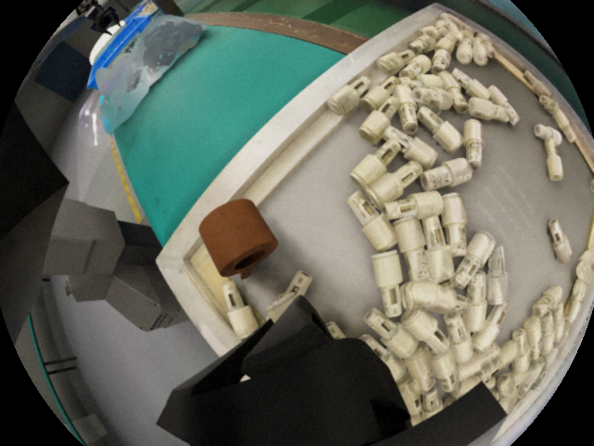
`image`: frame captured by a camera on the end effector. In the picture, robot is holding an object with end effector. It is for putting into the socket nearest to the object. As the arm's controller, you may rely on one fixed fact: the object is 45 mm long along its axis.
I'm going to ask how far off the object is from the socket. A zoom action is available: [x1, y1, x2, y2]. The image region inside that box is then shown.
[210, 220, 320, 330]
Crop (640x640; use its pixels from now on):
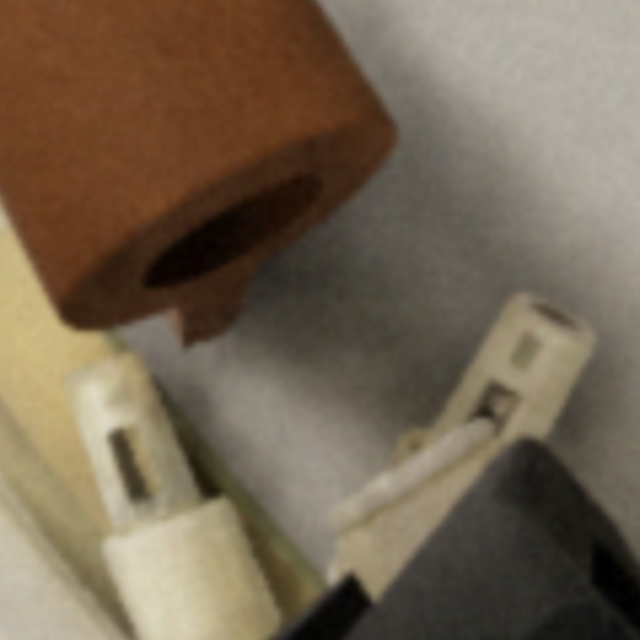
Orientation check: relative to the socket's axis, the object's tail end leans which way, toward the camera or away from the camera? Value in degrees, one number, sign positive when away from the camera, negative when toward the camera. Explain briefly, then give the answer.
If it were straight, the object would be seen about 90° from end-on
It's seen about 89° from end-on
Its tail end leans 90 - 89 = 1° toward the camera, so its leading end points away from the camera
Answer: -1
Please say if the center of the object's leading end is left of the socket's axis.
no
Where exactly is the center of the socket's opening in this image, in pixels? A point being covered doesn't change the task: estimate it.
(234, 233)
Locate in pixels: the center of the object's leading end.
(402, 463)
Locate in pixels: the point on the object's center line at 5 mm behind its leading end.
(430, 506)
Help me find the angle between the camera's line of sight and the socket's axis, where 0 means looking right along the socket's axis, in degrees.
77°
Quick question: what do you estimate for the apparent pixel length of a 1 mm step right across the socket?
9.5
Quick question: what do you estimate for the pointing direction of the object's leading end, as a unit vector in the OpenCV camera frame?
[-0.55, -0.79, 0.26]
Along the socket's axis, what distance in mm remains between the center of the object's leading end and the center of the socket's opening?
29.2 mm
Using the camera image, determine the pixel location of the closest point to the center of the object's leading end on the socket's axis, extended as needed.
(382, 476)
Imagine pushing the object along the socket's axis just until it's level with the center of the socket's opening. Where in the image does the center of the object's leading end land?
(249, 214)
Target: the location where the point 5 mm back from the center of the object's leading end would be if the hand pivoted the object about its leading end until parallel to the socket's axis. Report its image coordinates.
(430, 506)
